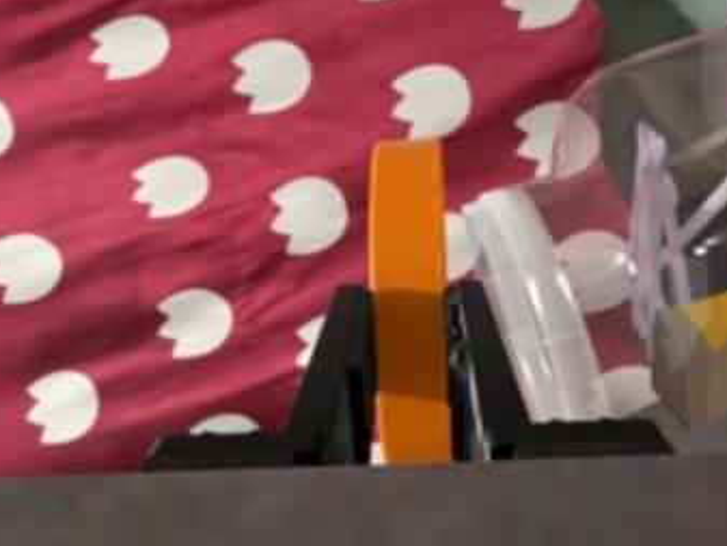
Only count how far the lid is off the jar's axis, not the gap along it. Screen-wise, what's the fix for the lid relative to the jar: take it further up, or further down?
Take it further down on the screen.

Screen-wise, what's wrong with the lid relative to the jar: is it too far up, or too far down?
It's too far up on the screen.

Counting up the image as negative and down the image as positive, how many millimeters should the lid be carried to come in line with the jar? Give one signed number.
+20.2 mm

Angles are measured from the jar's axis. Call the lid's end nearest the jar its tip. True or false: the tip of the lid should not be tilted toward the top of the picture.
False

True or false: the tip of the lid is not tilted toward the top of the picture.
True
